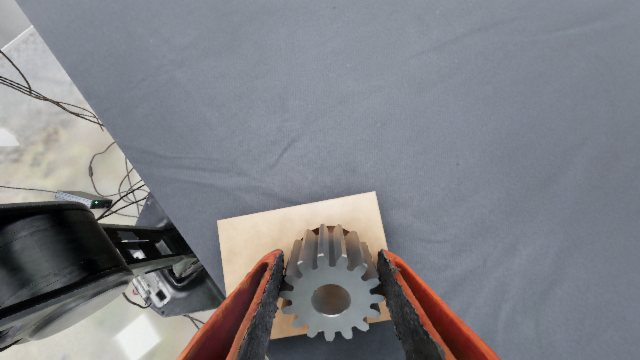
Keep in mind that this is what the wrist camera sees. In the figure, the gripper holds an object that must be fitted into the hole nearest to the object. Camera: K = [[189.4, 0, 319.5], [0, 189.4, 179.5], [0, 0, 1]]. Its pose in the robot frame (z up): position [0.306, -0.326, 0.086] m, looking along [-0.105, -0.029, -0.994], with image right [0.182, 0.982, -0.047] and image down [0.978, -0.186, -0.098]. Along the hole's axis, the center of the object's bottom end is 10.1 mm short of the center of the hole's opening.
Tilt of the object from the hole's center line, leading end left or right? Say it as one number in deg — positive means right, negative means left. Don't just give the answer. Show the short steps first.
Leading end at (329, 259)
20 mm back along its center line: (330, 290)
If it were straight, that would be at (329, 274)
The difference has a component of 0.5 px right
At about 2.36 px/mm, that's 0.5 / 2.36 = 0.2 mm
Its rear end leans asin(0.2 / 20) = 1° that way, so its leading end points left
Final answer: -1
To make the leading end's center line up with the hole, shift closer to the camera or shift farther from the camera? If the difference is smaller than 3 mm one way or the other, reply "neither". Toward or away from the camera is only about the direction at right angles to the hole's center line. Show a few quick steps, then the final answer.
Leading end at (329, 259), hole at (329, 264)
Gap along the axis ≈ 10.1 mm
Pushed straight in, it lands at (329, 254)
Its miss has a component of 10.1 px closer to the camera
Scale that way ≈ 1.79 px/mm
Offset = 10.1 / 1.79 = 5.6 mm
Final answer: Farther
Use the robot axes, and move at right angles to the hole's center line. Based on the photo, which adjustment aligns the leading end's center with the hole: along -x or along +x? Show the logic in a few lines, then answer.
Move right ≈ 0.0 mm, along [0.18, 0.98, 0.00]
Move farther from the camera ≈ 5.6 mm, along [0.98, -0.18, 0.00]
x: 0.0 × 0.18 + 5.6 × 0.98 = 5.5 mm
Final answer: +x
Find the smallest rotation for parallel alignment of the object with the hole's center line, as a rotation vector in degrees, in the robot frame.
[-3, -19, 0]
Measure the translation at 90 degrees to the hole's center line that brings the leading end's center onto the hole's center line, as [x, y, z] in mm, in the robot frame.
[5.5, -1.0, 0.0]
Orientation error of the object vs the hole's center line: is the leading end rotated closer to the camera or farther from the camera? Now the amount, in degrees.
19° closer
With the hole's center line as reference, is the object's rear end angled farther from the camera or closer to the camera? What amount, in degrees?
19° farther
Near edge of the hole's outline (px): (329, 225)
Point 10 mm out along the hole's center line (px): (329, 270)
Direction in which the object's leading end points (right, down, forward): [0.03, -0.24, 0.97]
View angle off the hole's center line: 18°
